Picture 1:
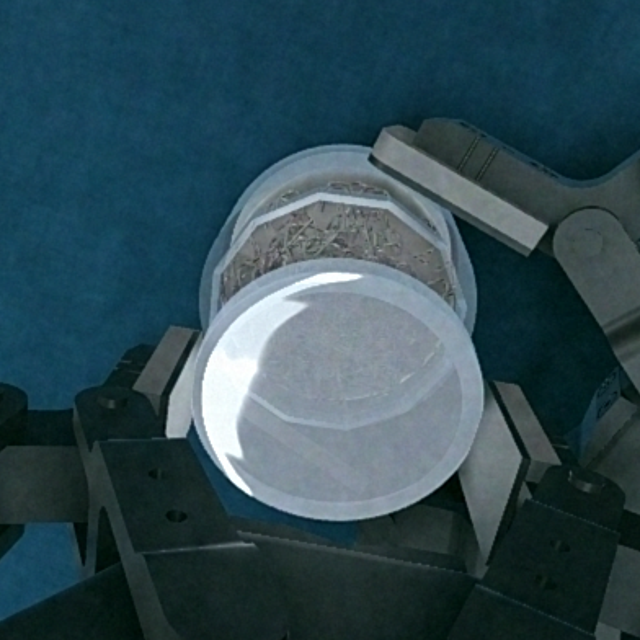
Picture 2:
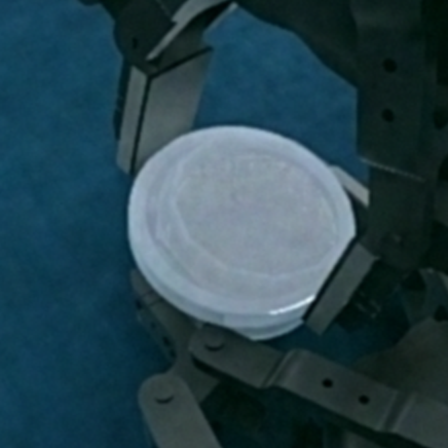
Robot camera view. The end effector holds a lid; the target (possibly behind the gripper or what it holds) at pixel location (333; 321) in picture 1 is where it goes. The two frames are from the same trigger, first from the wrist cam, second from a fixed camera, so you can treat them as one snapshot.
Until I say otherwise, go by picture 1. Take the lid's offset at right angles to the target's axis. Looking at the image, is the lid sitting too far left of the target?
No
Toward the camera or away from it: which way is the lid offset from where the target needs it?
Away
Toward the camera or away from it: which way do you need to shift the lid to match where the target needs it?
Toward
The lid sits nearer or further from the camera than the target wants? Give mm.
Further, 14.6 mm.
